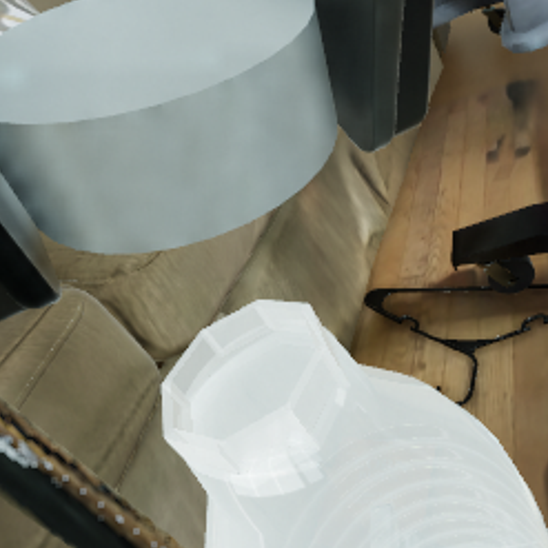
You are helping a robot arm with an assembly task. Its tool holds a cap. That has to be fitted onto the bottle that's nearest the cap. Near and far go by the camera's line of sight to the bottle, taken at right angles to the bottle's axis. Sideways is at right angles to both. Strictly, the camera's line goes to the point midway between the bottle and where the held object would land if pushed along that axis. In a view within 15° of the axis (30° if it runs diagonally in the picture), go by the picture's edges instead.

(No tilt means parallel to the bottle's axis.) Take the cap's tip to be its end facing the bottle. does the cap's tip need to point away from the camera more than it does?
no

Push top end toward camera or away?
away

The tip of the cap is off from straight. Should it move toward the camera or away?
toward

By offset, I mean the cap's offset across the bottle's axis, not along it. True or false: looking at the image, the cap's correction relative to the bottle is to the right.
False

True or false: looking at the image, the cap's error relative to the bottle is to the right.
True

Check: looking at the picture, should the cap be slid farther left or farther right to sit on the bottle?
Farther left

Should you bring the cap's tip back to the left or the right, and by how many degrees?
The right, 8°

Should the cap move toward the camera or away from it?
away

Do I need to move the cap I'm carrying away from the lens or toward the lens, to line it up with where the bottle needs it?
I need to move it away from the lens.

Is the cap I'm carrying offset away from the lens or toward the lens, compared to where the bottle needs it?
It's offset toward the lens.
